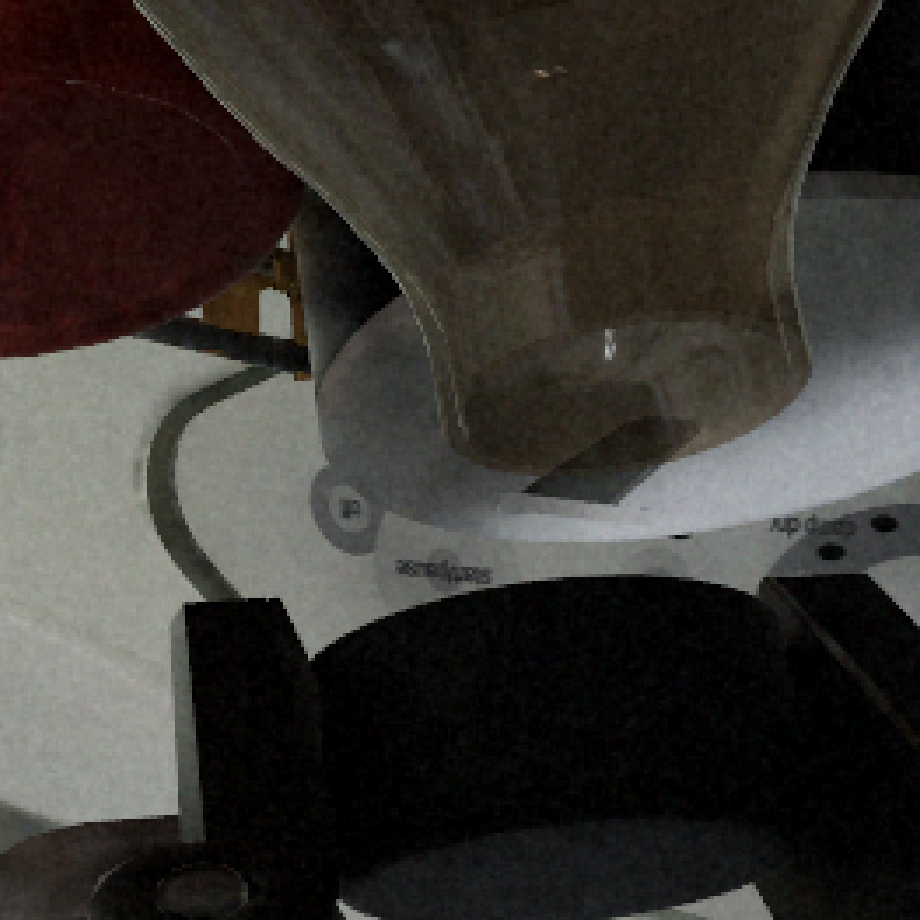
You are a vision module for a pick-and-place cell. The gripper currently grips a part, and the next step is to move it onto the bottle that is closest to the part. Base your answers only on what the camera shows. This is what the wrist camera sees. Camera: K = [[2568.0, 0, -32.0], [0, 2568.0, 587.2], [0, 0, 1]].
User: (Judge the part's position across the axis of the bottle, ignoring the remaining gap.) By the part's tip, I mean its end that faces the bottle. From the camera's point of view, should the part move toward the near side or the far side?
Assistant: Toward the far side.

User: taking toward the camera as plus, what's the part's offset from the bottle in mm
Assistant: +18.4 mm

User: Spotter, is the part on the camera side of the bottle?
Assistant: Yes

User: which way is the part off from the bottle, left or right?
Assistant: left
